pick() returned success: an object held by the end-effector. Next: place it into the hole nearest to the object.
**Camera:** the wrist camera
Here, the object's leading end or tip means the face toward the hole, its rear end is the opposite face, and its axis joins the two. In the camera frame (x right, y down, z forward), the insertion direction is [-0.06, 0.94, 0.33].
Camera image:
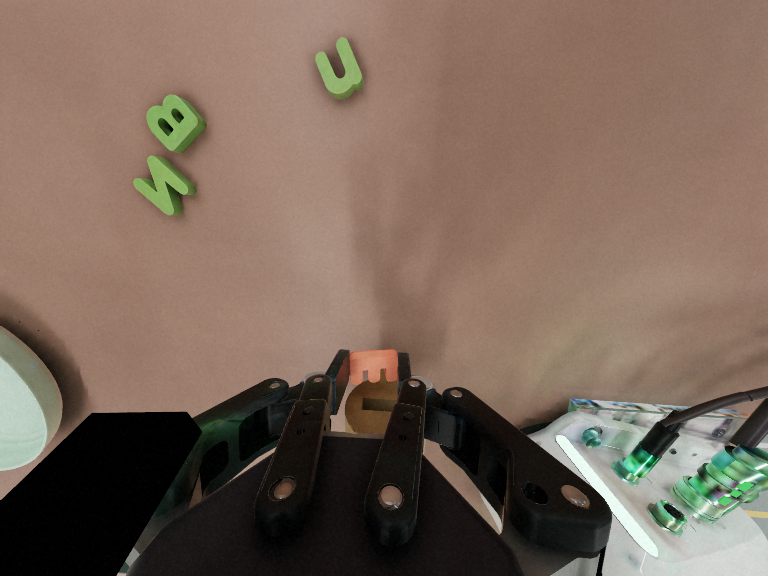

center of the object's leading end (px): (373, 379)
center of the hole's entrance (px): (387, 405)
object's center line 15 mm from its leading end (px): (374, 360)
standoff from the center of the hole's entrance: 12.6 mm
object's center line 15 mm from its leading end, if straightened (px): (374, 360)
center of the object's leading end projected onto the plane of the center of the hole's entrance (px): (372, 394)
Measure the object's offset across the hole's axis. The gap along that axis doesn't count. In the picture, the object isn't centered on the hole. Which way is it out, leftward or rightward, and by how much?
Leftward, 10.3 mm
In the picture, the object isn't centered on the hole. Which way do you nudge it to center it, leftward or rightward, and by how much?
Rightward, 10.3 mm
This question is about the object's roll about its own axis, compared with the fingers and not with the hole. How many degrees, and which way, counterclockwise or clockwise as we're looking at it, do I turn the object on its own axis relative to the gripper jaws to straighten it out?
11 degrees clockwise
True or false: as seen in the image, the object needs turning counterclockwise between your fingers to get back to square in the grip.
False
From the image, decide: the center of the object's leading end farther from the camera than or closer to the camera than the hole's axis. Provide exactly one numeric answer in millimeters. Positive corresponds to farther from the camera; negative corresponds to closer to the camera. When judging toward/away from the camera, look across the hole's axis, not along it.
8.8
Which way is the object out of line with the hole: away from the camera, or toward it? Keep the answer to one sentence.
It is out of line away from the camera.
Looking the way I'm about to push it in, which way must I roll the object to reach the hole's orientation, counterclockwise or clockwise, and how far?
Clockwise, 11°.
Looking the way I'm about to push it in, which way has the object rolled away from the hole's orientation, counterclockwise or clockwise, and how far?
Counterclockwise, 11°.
